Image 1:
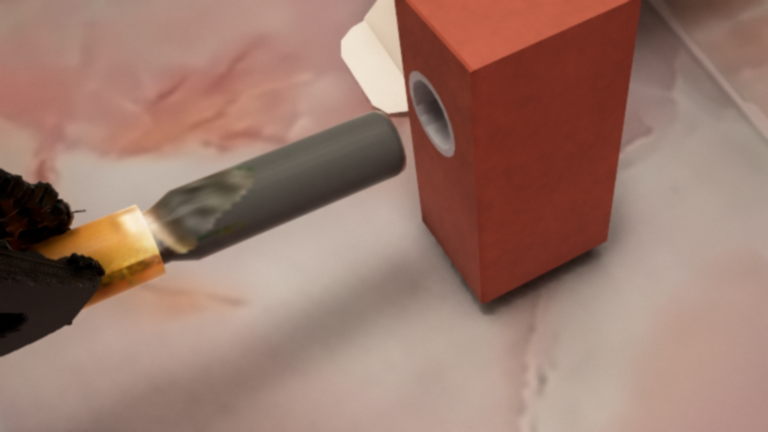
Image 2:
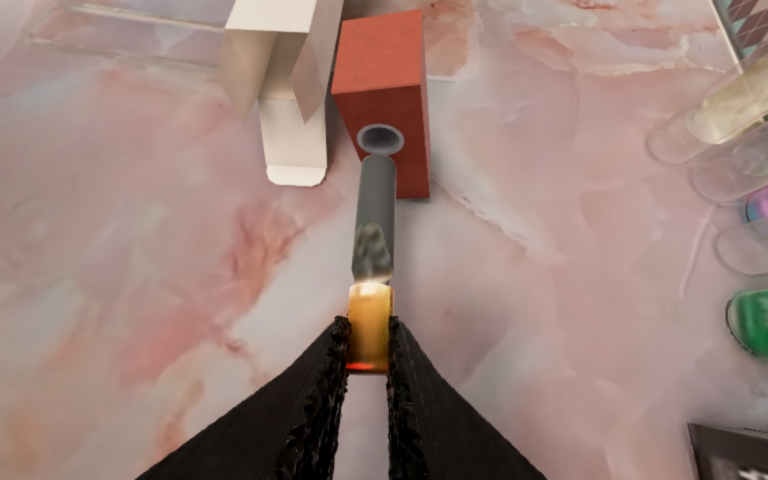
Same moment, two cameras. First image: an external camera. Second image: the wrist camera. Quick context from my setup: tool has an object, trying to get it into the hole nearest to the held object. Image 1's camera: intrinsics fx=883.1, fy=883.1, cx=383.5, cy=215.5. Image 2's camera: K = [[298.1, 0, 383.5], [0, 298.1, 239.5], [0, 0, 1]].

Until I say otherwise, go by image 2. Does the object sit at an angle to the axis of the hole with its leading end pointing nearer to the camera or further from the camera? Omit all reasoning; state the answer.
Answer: further

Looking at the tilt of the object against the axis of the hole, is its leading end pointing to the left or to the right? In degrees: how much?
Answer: 1.0 degrees left

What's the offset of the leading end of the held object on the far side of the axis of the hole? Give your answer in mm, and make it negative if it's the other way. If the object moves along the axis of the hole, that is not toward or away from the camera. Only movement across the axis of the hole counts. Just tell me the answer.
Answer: 3.6

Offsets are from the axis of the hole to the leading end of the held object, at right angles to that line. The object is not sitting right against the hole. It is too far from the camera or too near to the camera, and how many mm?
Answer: Too far from the camera, by 3.6 mm.
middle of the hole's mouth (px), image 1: [431, 114]
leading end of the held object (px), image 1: [389, 141]
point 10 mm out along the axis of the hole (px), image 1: [393, 131]
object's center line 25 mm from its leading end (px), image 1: [293, 180]
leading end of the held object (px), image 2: [378, 165]
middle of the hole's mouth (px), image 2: [380, 140]
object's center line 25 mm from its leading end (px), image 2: [375, 211]
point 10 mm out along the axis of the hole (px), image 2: [378, 159]
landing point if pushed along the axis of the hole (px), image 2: [380, 145]
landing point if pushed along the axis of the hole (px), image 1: [430, 122]

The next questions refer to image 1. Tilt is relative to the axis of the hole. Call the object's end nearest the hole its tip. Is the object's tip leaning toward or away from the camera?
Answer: It's leaning away from the camera.

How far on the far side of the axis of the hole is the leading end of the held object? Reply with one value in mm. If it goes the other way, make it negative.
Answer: 3.2

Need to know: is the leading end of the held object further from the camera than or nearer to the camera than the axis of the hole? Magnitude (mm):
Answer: 3.2 mm further

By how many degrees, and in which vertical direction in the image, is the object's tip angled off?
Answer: 2.3° down

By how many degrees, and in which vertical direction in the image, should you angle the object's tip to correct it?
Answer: 2.3° up
